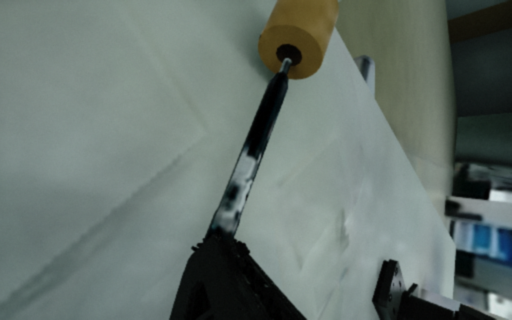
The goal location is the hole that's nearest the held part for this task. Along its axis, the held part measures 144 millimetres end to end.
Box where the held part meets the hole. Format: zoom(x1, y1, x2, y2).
zoom(240, 20, 340, 120)
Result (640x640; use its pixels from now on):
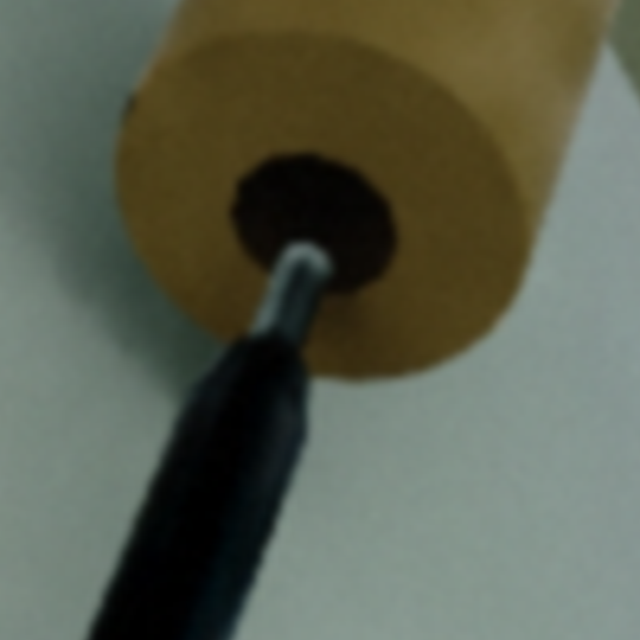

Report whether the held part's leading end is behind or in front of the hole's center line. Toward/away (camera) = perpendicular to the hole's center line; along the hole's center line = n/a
behind

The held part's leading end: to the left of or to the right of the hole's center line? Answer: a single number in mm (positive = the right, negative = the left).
0.6

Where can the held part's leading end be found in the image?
(305, 266)

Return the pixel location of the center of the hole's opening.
(313, 228)

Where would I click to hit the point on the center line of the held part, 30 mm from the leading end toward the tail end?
(193, 555)

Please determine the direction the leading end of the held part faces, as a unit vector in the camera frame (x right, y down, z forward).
[0.33, -0.89, 0.32]

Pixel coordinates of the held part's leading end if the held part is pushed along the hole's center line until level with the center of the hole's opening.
(313, 245)

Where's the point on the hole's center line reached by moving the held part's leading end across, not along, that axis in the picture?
(304, 248)

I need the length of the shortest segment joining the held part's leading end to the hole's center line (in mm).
1.8 mm
